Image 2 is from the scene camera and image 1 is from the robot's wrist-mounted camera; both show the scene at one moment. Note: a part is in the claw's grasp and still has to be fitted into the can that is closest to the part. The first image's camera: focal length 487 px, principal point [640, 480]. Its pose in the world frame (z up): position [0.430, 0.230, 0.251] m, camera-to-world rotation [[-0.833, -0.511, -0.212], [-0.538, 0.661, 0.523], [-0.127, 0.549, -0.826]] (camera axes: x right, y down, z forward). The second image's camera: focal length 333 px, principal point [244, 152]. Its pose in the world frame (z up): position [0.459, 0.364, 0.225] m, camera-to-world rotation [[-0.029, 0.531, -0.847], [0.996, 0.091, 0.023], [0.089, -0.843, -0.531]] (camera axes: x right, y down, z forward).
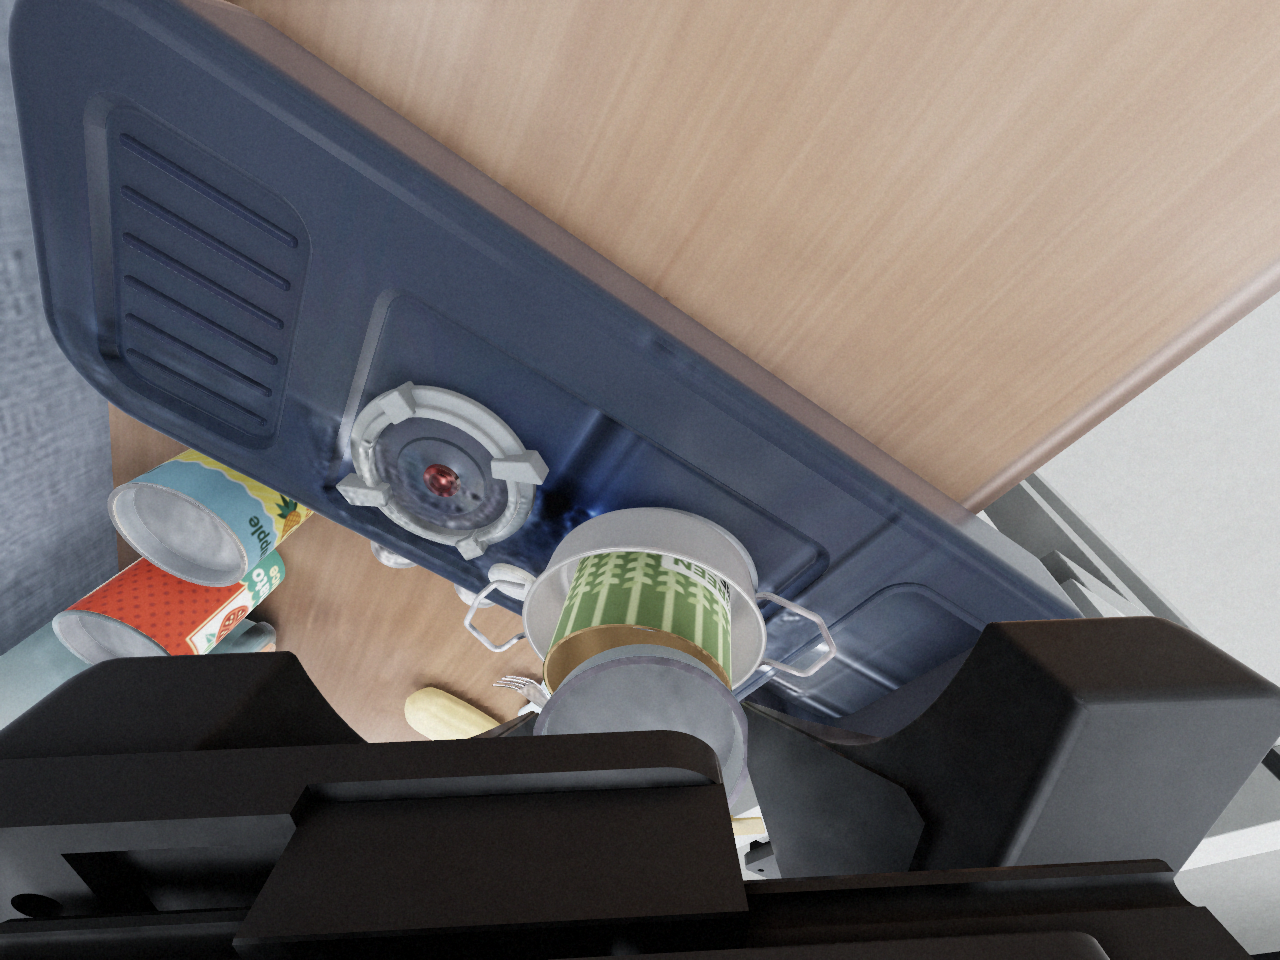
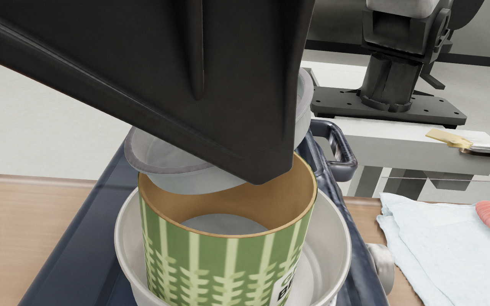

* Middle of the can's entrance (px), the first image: [635, 687]
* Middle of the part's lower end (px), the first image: [641, 730]
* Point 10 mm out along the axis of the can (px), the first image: [631, 716]
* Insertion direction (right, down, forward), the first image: [0.13, -0.55, 0.83]
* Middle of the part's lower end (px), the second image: [226, 133]
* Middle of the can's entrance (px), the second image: [229, 172]
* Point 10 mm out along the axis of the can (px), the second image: [231, 148]
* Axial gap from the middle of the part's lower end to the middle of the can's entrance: 14.2 mm
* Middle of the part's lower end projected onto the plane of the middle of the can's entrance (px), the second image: [223, 167]
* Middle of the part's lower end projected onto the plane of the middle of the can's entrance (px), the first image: [646, 688]

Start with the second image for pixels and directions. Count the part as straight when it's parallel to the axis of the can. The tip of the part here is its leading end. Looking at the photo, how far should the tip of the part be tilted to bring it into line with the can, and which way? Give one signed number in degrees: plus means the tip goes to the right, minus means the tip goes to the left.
-23°

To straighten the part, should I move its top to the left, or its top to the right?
Top to the right

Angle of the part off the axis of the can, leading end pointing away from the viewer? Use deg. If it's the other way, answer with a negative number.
4

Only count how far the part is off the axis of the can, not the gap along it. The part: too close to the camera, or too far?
Too far

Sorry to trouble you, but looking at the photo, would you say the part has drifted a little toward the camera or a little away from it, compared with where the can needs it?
away

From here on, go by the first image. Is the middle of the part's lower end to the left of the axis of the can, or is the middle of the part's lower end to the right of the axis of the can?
Right

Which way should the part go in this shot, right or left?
It should go left.
